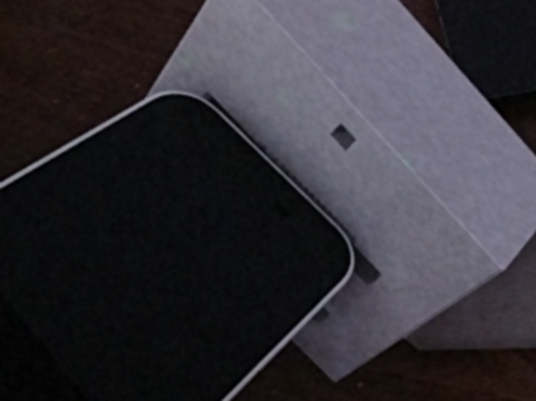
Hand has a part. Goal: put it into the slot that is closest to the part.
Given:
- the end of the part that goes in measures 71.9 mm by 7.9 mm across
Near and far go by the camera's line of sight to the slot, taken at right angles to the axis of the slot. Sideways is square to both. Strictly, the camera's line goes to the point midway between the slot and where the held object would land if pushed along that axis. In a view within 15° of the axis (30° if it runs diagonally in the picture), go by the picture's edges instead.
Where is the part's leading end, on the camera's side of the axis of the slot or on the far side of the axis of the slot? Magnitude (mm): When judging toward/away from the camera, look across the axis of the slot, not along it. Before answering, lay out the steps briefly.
Leading end at (276, 174), slot at (290, 191)
Gap along the axis ≈ 3.0 mm
Pushed straight in, it lands at (283, 169)
Its miss has a component of 8.8 px towards the camera
Scale that way ≈ 2.19 px/mm
Offset = 8.8 / 2.19 = 4.0 mm
Answer: 4.0 mm to the camera's side

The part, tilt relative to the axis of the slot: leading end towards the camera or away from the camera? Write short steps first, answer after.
Leading end at (276, 174)
50 mm back along its center line: (140, 279)
If it were straight, that would be at (140, 271)
The difference has a component of 6.1 px away from the camera
At about 2.13 px/mm, that's 6.1 / 2.13 = 2.9 mm
Its back end leans asin(2.9 / 50) = 3° that way, so its leading end points towards the camera
Answer: towards

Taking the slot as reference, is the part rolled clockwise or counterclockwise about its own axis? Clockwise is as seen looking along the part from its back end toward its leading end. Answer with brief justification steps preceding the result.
Across its leading end, its midline runs from (200, 100) to (349, 245)
Matched to the slot, that would run from (201, 98) to (348, 247)
So it's rolled about 2° counterclockwise
Answer: counterclockwise

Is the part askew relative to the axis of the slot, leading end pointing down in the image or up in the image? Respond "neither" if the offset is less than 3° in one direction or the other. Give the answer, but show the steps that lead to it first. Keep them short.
Leading end at (276, 174)
50 mm back along its center line: (140, 279)
If it were straight, that would be at (140, 271)
The difference has a component of 6.3 px down in the image
At about 4.27 px/mm, that's 6.3 / 4.27 = 1.5 mm
Its back end leans asin(1.5 / 50) = 2° that way, so its leading end points up in the image
Answer: neither

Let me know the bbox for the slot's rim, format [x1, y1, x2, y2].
[195, 90, 382, 286]

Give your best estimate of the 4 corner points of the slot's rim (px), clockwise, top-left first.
(206, 90), (382, 275), (368, 286), (195, 106)

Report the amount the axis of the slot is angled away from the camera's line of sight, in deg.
52

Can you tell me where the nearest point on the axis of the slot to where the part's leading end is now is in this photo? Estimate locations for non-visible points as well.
(283, 197)
